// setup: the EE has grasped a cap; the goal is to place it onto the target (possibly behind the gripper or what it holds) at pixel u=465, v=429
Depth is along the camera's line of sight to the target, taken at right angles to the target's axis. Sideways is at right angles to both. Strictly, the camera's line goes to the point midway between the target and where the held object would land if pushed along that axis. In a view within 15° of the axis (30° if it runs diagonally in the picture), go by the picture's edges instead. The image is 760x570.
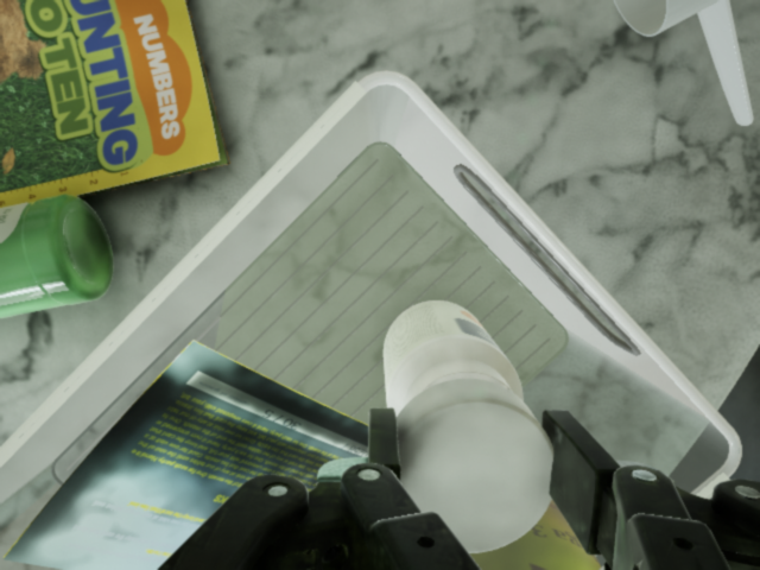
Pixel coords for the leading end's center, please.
[463, 451]
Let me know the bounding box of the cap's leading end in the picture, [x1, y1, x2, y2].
[385, 377, 540, 521]
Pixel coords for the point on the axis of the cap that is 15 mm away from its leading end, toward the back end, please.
[473, 478]
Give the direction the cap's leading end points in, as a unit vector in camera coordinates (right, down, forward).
[-0.03, -0.19, 0.98]
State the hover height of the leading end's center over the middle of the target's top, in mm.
20.7 mm
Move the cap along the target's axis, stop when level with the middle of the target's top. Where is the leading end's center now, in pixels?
[453, 423]
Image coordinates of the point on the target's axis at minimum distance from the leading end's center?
[476, 458]
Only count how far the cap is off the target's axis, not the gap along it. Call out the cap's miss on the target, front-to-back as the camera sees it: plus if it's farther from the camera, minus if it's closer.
-3.5 mm
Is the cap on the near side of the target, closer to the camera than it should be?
Yes
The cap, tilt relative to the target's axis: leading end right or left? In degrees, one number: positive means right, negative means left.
-0.2
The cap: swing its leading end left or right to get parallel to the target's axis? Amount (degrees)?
right, 0.2°
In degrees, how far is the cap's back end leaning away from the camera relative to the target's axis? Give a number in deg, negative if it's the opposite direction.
0.9
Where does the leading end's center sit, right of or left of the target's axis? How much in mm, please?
left, 3.0 mm
